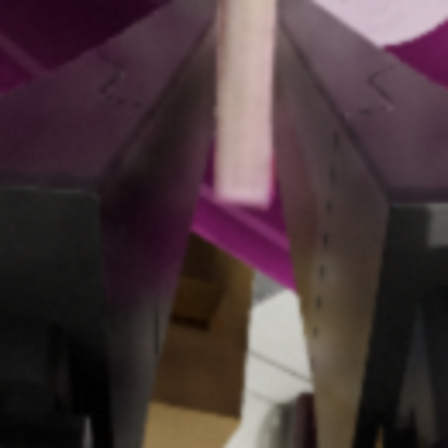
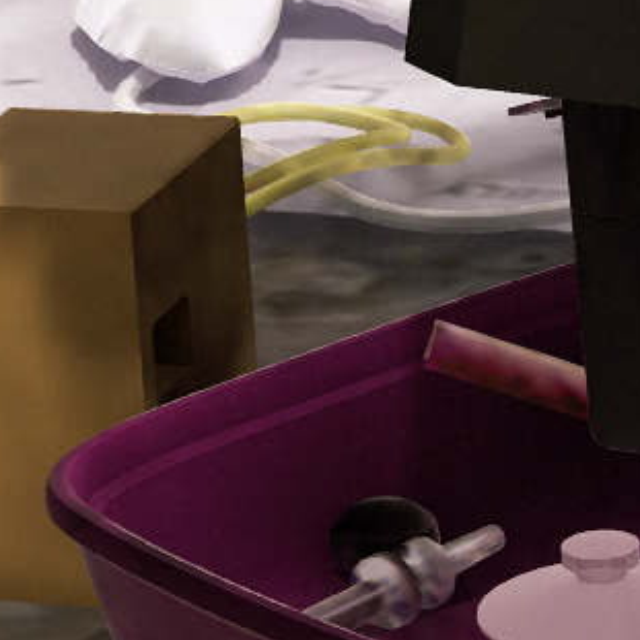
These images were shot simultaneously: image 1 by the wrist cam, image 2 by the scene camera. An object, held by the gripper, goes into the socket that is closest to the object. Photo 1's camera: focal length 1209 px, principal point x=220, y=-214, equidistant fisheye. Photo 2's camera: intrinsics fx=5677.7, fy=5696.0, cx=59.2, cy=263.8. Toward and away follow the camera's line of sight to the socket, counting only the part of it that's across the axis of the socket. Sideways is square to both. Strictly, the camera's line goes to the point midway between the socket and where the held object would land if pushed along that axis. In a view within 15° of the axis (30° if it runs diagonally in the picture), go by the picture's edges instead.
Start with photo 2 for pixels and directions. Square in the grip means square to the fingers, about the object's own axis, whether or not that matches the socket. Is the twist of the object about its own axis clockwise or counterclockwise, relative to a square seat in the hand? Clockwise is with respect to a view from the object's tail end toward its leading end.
Clockwise

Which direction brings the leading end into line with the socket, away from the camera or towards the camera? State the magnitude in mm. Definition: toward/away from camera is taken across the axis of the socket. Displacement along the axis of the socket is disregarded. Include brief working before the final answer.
Photo 2: leading end at x=430, y=342, socket at x=172, y=345
Photo 1: leading end at x=244, y=198, socket at x=189, y=302
Let g be the gap along the axis, d the offset away from photo 2's camera, and s the offset downward in photo 2
s ≈ -2.1 mm
In photo 2 it looks 30.7 mm out along the axis: 0.93 g + 0.36 d = 30.7
In photo 1 it looks 0.1 mm across the axis (right is positive): -1.0 d + 0.06 s = 0.1
Solving: g = 33.1 mm, d = -0.2 mm
Final answer: Away, 0.2 mm

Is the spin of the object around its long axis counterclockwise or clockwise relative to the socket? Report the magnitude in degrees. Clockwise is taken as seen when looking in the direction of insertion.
Clockwise, 14°

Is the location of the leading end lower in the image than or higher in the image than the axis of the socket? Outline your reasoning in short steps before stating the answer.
Leading end at x=430, y=342, socket at x=172, y=345
Gap along the axis ≈ 32.9 mm
Pushed straight in, it lands at x=173, y=328
Its miss has a component of 17.2 px up in the image
Scale that way ≈ 8.27 px/mm
Offset = 17.2 / 8.27 = 2.1 mm
Final answer: Higher

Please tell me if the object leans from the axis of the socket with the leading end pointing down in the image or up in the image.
Up

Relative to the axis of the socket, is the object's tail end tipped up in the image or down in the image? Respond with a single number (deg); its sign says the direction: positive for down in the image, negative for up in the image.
+15

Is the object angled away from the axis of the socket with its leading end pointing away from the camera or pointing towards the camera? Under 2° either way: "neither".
Towards
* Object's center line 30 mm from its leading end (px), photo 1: x=253, y=5
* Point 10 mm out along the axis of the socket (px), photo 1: x=206, y=271
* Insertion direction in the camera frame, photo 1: [-0.27, 0.80, 0.53]
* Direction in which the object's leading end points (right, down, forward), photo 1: [-0.03, 0.98, 0.19]
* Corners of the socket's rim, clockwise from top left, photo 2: x=151, y=325, x=188, y=291, x=193, y=366, x=156, y=400
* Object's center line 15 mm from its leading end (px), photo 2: x=550, y=381
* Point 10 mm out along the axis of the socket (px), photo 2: x=249, y=350
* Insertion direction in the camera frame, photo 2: [-0.93, -0.05, 0.37]
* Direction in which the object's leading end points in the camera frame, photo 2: [-0.95, -0.31, 0.00]
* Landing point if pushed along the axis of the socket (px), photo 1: x=185, y=311

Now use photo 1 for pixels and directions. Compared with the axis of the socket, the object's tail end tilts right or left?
Left

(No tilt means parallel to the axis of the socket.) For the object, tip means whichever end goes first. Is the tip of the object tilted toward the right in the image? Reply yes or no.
yes

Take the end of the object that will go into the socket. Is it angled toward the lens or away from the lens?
Toward the lens
